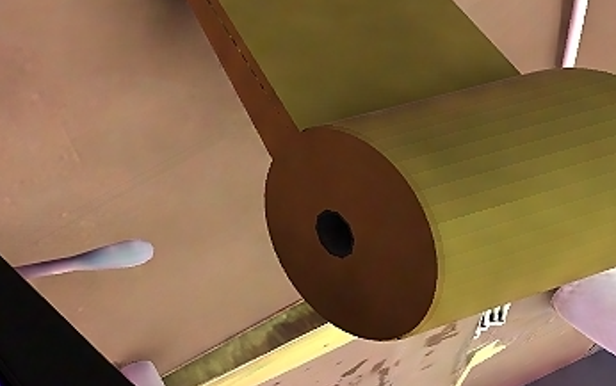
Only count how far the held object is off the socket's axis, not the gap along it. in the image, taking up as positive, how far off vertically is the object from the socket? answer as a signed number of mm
+4.8 mm

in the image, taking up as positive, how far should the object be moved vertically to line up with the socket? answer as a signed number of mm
-4.8 mm

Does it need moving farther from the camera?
No.

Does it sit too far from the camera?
Yes.

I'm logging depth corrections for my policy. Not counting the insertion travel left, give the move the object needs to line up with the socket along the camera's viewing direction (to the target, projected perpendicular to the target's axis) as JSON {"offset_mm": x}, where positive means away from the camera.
{"offset_mm": -20.4}

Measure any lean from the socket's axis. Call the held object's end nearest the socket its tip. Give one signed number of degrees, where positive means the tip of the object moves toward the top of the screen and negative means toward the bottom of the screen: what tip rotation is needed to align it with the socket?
5

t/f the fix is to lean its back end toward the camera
true

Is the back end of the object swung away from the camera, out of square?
Yes
